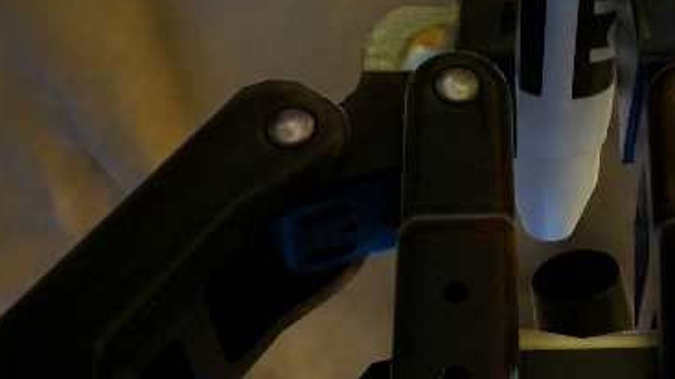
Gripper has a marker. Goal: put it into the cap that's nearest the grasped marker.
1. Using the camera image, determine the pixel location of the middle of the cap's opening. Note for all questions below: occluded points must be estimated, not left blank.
(575, 275)

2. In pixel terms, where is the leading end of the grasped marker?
(548, 226)

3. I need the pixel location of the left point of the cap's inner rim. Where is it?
(533, 284)

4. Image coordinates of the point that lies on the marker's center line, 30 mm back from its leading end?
(559, 63)

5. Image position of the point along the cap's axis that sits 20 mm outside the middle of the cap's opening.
(556, 178)

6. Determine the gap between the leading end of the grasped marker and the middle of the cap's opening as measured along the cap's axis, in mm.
15 mm

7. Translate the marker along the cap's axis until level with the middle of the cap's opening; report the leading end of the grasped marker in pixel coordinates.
(563, 297)

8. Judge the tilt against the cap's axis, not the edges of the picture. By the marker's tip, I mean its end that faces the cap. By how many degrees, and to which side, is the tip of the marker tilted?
13° to the left

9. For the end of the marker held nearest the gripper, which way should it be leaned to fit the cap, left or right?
left

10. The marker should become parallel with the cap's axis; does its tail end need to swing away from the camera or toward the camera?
away

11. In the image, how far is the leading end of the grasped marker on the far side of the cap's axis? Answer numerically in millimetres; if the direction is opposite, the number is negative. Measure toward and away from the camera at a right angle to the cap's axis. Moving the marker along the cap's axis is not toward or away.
-6

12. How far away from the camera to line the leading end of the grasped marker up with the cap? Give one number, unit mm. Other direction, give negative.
+6
